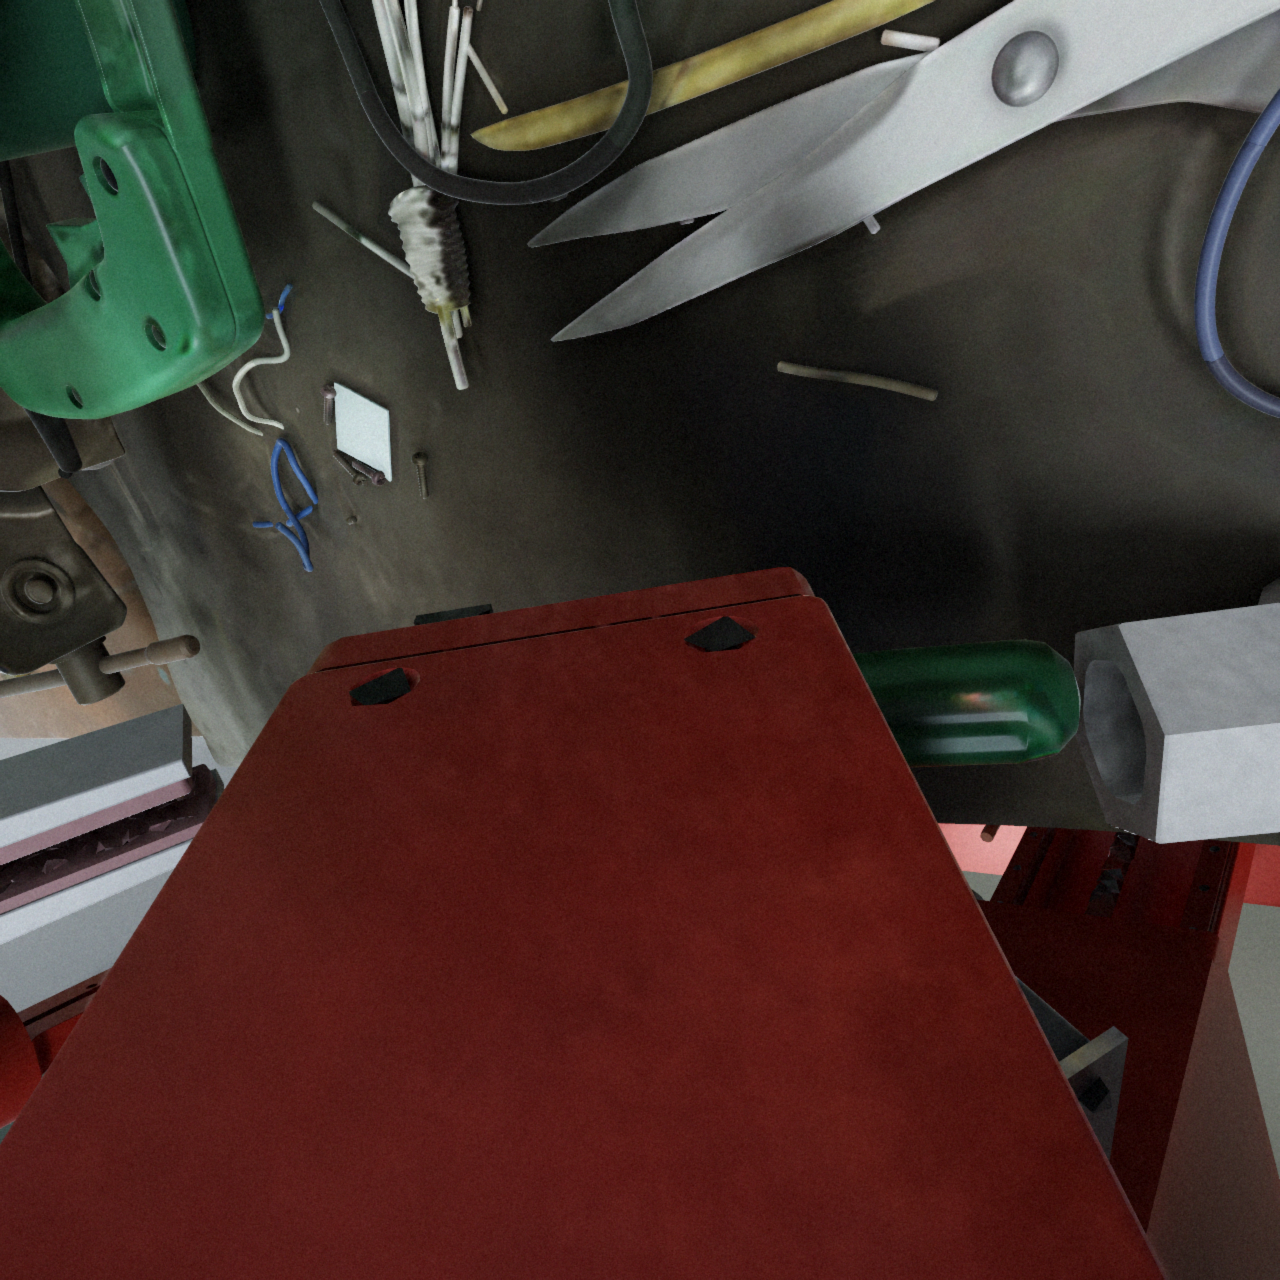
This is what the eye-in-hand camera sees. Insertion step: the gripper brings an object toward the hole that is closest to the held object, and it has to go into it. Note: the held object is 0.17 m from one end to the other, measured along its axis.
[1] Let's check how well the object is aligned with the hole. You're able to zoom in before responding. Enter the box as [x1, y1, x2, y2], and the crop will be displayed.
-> [820, 530, 1180, 890]
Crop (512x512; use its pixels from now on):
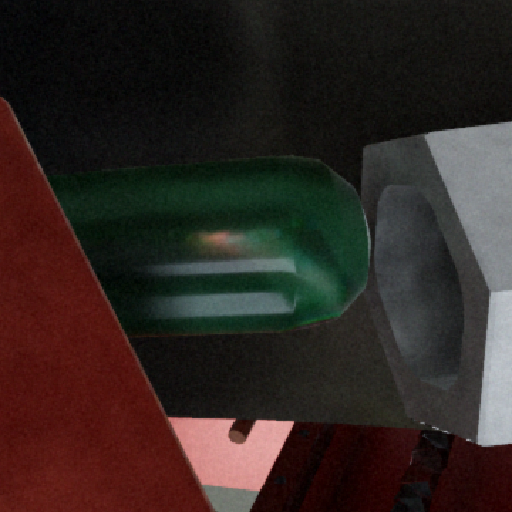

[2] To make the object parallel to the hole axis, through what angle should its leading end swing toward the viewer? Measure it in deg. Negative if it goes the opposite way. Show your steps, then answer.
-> If it were straight, the object would be seen about 72° from end-on
It's seen about 77° from end-on
Its rear end leans 77 - 72 = 5° away from the viewer, so its leading end points toward the viewer
=> -5

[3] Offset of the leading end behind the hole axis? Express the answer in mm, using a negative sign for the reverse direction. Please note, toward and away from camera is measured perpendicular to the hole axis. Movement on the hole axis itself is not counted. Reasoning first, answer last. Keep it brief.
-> Leading end at (365, 237), hole at (415, 284)
Gap along the axis ≈ 4.3 mm
Pushed straight in, it lands at (395, 234)
Its miss has a component of 10.1 px away from the viewer
Scale that way ≈ 2.58 px/mm
Offset = 10.1 / 2.58 = 3.9 mm
=> 3.9

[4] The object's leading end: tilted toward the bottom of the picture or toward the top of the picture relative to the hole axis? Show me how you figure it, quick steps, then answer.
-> Leading end at (365, 237)
30 mm back along its center line: (152, 249)
If it were straight, that would be at (156, 262)
The difference has a component of 13.7 px toward the top of the picture
At about 6.63 px/mm, that's 13.7 / 6.63 = 2.1 mm
Its rear end leans asin(2.1 / 30) = 4° that way, so its leading end points toward the bottom of the picture
=> down
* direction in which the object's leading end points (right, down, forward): [0.97, -0.08, -0.23]
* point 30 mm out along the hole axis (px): (199, 309)
